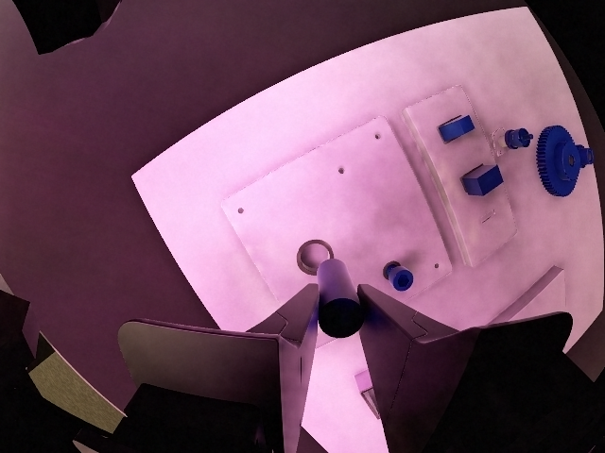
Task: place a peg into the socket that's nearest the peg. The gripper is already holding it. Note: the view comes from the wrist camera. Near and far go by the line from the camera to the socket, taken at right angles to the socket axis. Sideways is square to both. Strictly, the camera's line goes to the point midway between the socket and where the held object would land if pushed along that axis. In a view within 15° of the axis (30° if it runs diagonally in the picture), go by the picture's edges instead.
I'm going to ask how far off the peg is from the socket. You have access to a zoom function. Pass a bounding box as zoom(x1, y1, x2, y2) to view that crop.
zoom(270, 220, 380, 330)
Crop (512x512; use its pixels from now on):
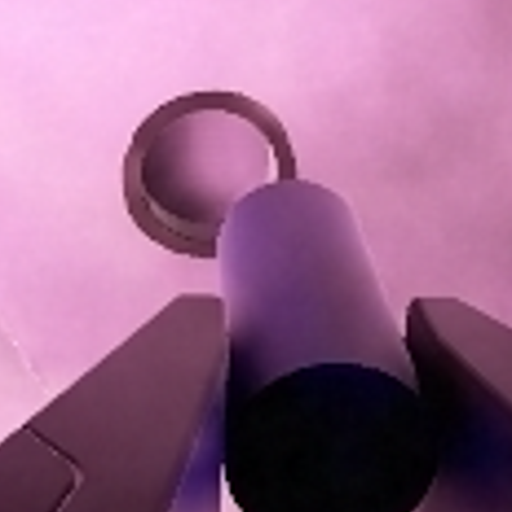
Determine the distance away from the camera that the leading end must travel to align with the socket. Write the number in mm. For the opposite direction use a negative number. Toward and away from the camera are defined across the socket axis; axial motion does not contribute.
-5.0
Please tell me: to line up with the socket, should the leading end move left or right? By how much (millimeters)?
Left, 5.7 mm
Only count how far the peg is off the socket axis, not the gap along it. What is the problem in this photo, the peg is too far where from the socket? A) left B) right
B
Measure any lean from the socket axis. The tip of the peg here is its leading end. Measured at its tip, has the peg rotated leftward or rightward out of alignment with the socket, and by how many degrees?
Rightward, 4°
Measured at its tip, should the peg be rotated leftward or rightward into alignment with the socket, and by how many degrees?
Leftward, 4°
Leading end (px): (290,247)
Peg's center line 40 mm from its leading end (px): (323,407)
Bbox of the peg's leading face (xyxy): [216, 177, 362, 314]
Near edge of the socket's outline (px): (184,114)
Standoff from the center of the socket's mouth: 21.2 mm
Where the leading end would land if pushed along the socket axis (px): (266,195)
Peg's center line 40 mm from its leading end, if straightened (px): (360,399)
